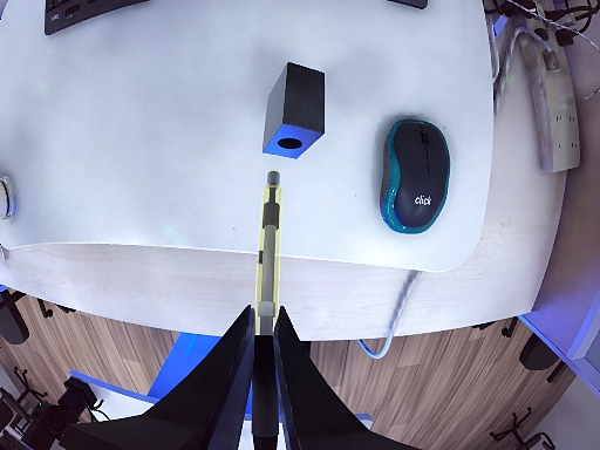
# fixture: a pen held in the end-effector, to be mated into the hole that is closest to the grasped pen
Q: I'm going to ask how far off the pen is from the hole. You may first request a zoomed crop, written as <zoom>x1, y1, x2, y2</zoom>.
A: <zoom>210, 120, 340, 250</zoom>
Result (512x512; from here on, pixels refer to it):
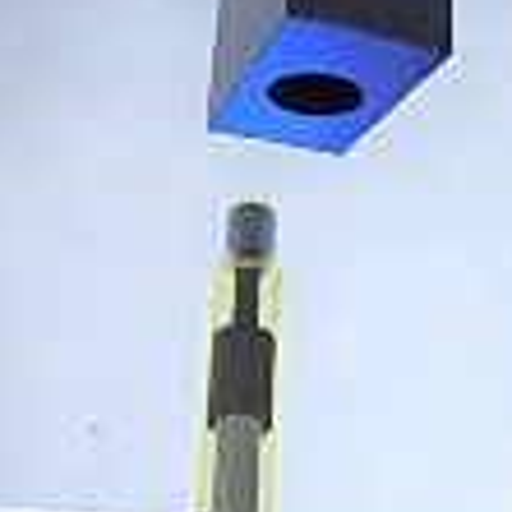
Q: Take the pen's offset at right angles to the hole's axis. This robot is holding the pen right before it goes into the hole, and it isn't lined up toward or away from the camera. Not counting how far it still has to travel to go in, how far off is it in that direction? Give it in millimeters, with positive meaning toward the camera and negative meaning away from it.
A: +4.5 mm
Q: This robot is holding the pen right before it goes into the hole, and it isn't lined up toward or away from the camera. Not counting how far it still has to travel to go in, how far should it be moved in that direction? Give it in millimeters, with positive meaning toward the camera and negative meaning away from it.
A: -4.5 mm
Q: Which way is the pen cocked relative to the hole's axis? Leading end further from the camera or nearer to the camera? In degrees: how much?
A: 18° further
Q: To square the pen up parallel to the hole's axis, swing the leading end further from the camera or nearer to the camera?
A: Nearer
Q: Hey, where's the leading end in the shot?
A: (252,209)
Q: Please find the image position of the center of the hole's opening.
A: (315,95)
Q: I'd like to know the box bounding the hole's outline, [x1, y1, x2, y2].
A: [266, 72, 364, 116]
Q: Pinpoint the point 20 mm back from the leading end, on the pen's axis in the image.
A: (243,341)
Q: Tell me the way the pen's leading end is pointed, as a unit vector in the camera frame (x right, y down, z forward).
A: [0.00, -0.89, 0.45]
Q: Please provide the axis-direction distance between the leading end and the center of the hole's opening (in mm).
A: 19.2
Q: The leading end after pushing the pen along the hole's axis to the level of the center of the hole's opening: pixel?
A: (262,77)
